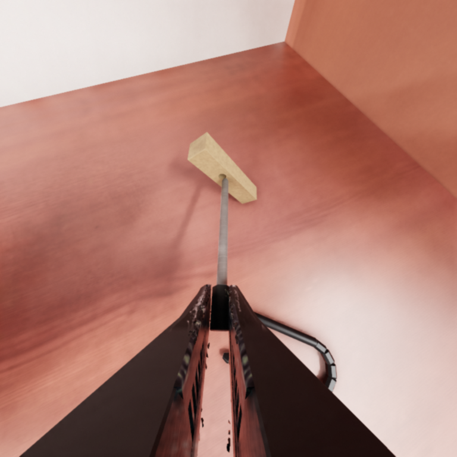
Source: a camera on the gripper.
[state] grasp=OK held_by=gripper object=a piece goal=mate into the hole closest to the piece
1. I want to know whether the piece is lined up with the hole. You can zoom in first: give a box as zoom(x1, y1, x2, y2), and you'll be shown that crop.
zoom(170, 150, 270, 250)
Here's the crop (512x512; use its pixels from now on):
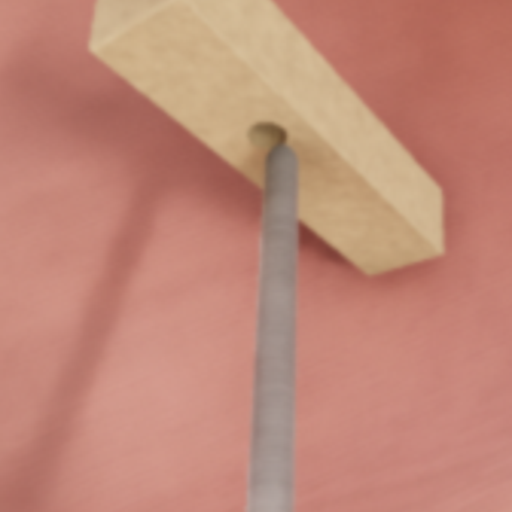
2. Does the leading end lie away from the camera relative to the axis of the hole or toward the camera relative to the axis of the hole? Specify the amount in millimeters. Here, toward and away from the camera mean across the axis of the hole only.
Away, 1.4 mm
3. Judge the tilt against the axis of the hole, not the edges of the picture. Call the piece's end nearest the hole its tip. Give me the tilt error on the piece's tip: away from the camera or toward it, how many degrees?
Away from the camera, 16.6°
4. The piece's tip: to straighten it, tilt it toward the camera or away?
Toward, by 16.6°.
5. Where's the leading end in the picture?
(281, 153)
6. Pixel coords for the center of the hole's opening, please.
(267, 136)
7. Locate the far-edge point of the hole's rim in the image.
(266, 149)
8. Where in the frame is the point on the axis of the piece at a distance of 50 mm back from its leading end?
(276, 336)
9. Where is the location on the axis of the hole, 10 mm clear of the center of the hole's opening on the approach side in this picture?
(264, 176)
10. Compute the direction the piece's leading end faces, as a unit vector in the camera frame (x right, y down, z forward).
[0.01, -0.81, 0.59]
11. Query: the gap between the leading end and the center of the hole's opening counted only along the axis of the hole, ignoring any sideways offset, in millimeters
3.0 mm
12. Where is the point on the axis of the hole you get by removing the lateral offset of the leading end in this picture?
(266, 148)
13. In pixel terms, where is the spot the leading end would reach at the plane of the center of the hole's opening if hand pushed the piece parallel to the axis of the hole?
(282, 141)
